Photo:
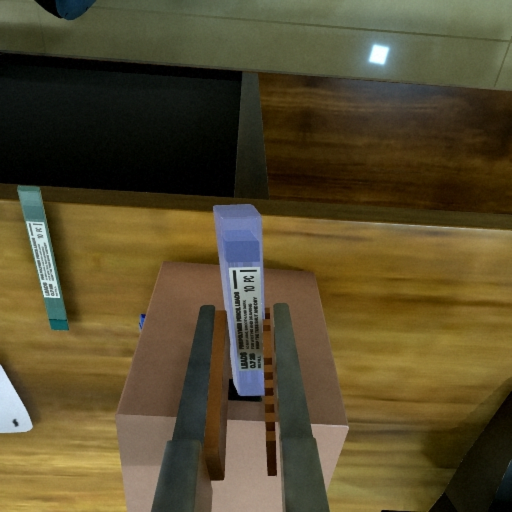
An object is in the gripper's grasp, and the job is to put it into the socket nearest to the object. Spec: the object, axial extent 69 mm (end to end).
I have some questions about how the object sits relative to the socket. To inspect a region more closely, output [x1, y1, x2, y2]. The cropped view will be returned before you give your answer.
[160, 280, 340, 460]
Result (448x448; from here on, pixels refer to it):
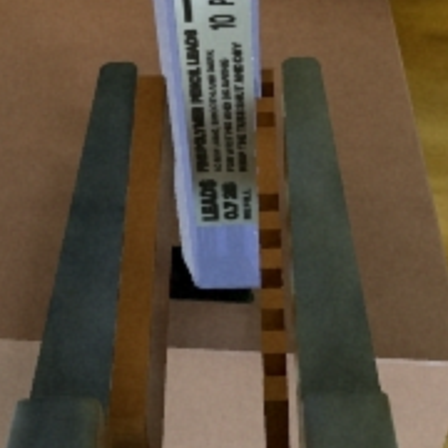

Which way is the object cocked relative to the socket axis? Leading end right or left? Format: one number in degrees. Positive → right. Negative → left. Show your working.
Leading end at (224, 270)
30 mm back along its center line: (212, 118)
If it were straight, that would be at (248, 93)
The difference has a component of 32.3 px left
At about 8.99 px/mm, that's 32.3 / 8.99 = 3.6 mm
Its tail end leans asin(3.6 / 30) = 7° that way, so its leading end points right
=> 7

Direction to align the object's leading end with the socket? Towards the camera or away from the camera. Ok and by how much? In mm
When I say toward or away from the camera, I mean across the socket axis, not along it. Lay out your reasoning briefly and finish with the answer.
Leading end at (224, 270), socket at (198, 273)
Gap along the axis ≈ 4.2 mm
Pushed straight in, it lands at (221, 292)
Its miss has a component of 15.7 px towards the camera
Scale that way ≈ 6.2 px/mm
Offset = 15.7 / 6.2 = 2.5 mm
=> away, 2.5 mm

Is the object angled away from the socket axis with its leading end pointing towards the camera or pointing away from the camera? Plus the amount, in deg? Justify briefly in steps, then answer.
Leading end at (224, 270)
30 mm back along its center line: (212, 118)
If it were straight, that would be at (248, 93)
The difference has a component of 25.7 px towards the camera
At about 6.04 px/mm, that's 25.7 / 6.04 = 4.3 mm
Its tail end leans asin(4.3 / 30) = 8° that way, so its leading end points away from the camera
=> away, 8°

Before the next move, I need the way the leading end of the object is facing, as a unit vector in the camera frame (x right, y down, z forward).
[0.03, 0.76, 0.65]

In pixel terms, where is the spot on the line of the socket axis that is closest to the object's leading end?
(201, 251)
